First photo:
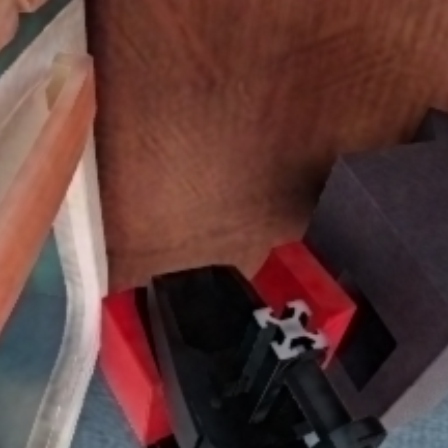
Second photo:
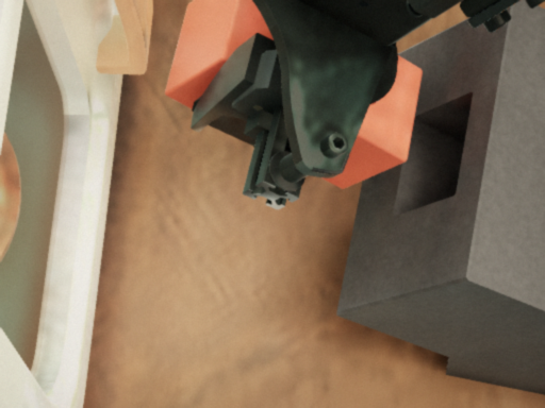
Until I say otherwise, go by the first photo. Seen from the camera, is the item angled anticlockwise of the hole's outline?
Yes
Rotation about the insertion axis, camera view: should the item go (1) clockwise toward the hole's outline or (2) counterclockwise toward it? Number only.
1
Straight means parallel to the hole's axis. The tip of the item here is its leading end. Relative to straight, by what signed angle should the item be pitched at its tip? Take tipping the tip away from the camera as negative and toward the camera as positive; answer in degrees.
+5°
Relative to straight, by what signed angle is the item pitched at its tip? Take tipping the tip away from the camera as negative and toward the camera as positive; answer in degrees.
-5°
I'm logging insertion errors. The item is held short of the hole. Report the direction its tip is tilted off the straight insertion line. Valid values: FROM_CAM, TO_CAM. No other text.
FROM_CAM
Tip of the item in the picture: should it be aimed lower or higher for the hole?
lower
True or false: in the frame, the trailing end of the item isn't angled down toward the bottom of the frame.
False
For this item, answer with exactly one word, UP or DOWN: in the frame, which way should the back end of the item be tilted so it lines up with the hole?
UP
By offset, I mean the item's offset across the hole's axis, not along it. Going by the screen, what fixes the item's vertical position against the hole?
Bring it lower
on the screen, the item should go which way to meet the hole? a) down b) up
a
